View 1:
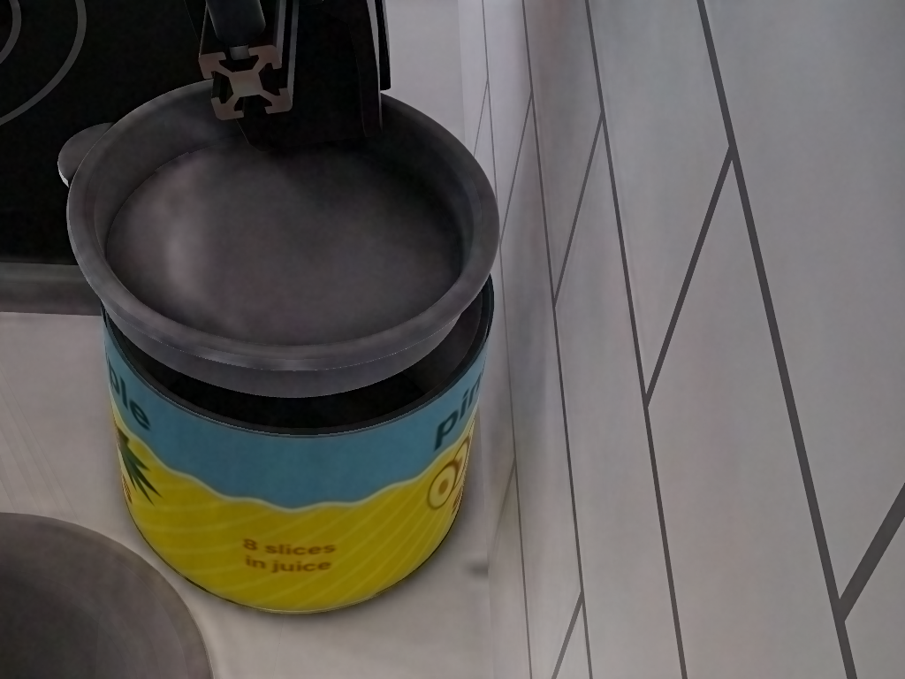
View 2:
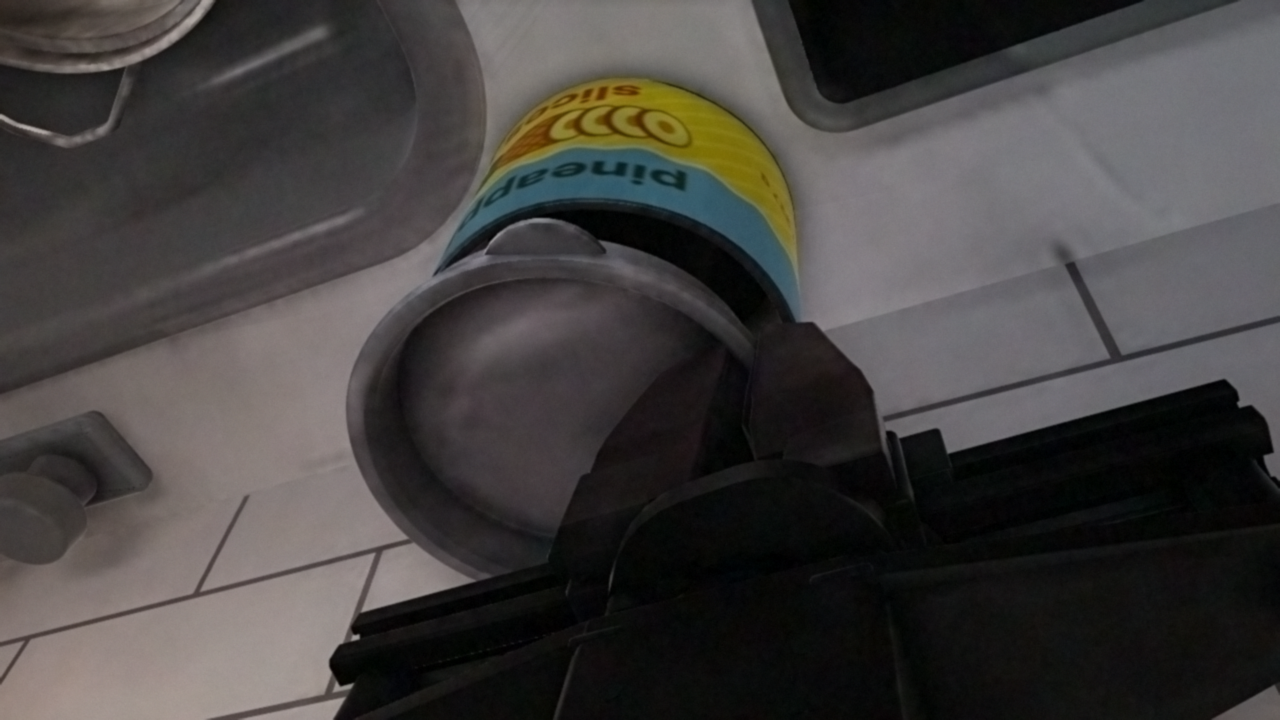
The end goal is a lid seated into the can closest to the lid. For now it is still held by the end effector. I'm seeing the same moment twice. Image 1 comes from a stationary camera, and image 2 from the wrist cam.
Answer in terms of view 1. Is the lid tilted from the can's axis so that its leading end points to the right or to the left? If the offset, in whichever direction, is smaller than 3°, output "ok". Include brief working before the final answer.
Leading end at (284, 260)
10 mm back along its center line: (286, 213)
If it were straight, that would be at (285, 214)
The difference has a component of 0.7 px to the right
At about 6.52 px/mm, that's 0.7 / 6.52 = 0.1 mm
Its tail end leans asin(0.1 / 10) = 1° that way, so its leading end points to the left
Answer: ok

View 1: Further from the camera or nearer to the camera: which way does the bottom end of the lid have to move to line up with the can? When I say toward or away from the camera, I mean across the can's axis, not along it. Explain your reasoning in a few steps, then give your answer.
View 1: leading end at (284, 260), can at (299, 286)
View 2: leading end at (575, 403), can at (606, 375)
Let g be the gap along the axis, d the offset away from view 1's camera, and s the offset to the right in view 1
s ≈ -2.5 mm
In view 1 it looks 4.1 mm out along the axis: 0.69 g + 0.73 d + 0.01 s = 4.1
In view 2 it looks 5.1 mm out along the axis: 0.6 g - 0.45 d + 0.66 s = 5.1
Solving: g = 9.1 mm, d = -2.9 mm
Answer: Further

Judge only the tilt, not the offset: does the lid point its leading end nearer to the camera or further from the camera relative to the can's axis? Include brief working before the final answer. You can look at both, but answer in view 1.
If it were straight, the lid would be seen about 44° from end-on
It's seen about 46° from end-on
Its tail end leans 46 - 44 = 2° further from the camera, so its leading end points nearer to the camera
Answer: Nearer

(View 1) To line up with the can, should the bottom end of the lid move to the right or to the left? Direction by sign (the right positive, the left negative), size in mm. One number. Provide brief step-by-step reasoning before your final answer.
Leading end at (284, 260), can at (299, 286)
Gap along the axis ≈ 9.1 mm
Pushed straight in, it lands at (284, 298)
Its miss has a component of 15.1 px to the left
Scale that way ≈ 6.13 px/mm
Offset = 15.1 / 6.13 = 2.5 mm
Answer: 2.5
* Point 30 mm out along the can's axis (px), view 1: (303, 149)
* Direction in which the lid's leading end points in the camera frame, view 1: [-0.10, 0.68, 0.73]
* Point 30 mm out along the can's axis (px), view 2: (580, 502)
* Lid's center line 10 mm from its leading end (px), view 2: (568, 444)
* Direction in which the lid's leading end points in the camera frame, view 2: [0.06, -0.58, 0.81]
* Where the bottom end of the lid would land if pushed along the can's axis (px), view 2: (583, 369)
